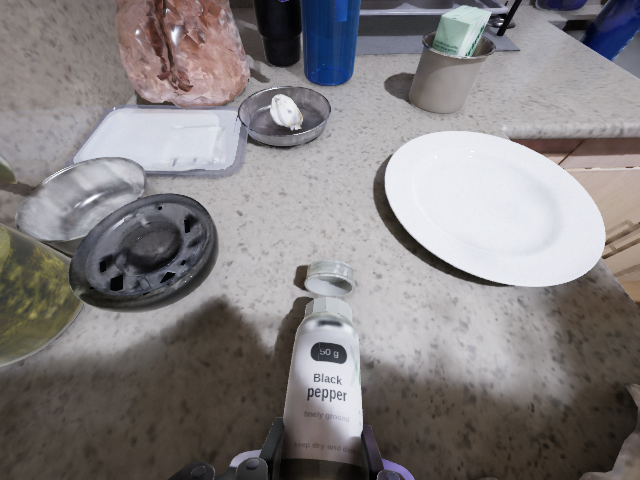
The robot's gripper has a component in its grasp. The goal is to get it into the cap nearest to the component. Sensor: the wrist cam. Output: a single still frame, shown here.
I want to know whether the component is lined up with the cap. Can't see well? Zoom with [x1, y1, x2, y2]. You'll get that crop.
[150, 160, 470, 480]
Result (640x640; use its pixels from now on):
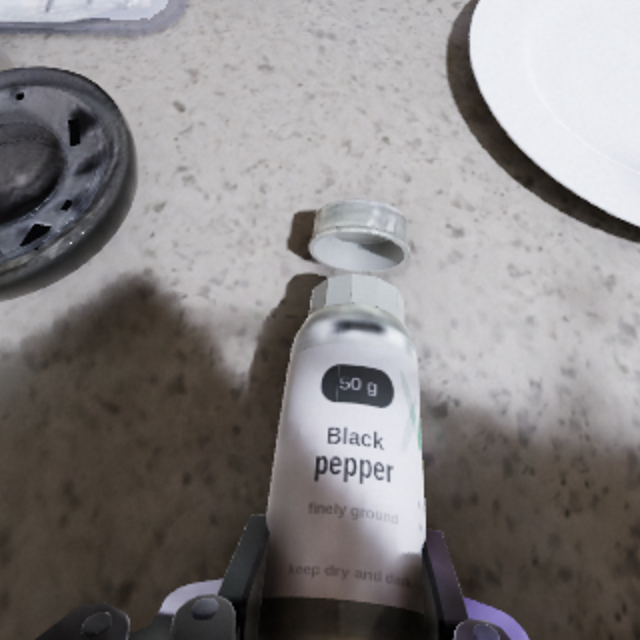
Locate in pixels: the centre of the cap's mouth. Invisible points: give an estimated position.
(358, 252)
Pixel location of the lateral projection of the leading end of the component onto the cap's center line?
(355, 301)
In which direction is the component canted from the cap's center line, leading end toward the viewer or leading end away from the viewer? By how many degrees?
13.3° away
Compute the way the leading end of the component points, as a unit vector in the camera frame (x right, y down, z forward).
[0.07, -0.65, 0.76]
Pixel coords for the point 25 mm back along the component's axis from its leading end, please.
(353, 363)
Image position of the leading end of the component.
(356, 301)
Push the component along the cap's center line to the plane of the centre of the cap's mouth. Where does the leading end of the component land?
(359, 253)
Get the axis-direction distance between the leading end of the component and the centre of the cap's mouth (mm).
20.8
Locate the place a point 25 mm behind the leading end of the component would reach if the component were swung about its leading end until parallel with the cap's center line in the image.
(352, 369)
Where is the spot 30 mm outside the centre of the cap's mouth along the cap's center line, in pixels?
(354, 325)
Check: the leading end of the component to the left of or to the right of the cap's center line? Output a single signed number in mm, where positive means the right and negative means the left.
0.4
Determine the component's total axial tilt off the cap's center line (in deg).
13.3
